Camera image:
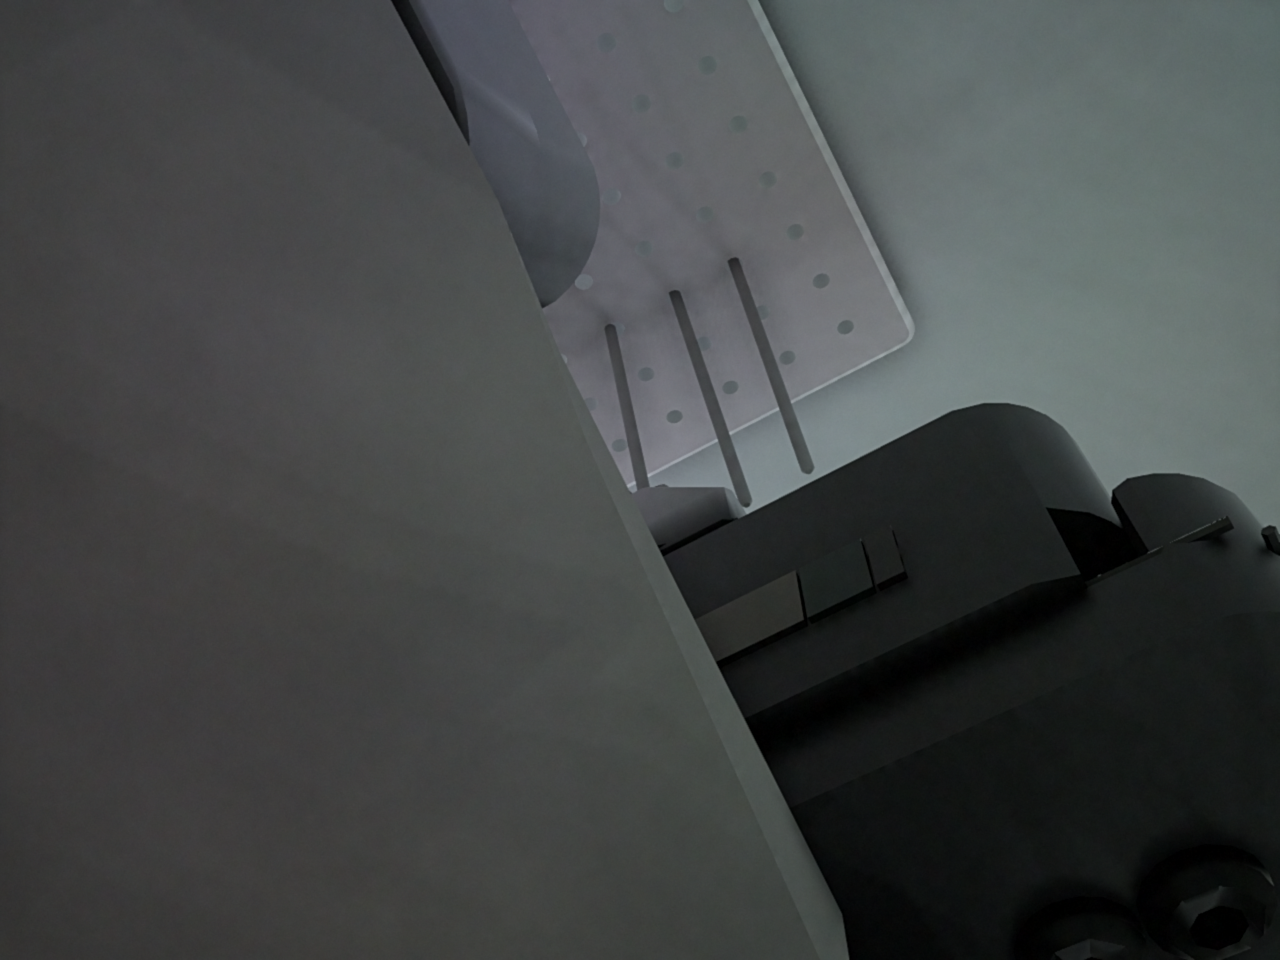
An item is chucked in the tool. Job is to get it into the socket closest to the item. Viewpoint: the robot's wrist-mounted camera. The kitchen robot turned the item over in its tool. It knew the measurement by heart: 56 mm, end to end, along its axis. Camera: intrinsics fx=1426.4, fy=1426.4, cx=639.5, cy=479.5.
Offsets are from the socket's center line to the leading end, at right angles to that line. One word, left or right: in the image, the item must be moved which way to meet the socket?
right

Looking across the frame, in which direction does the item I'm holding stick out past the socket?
To the left.

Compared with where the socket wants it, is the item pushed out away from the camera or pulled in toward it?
Pulled in

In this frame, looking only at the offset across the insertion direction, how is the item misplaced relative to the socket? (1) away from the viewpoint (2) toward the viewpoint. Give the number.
2

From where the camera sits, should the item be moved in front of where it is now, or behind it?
behind
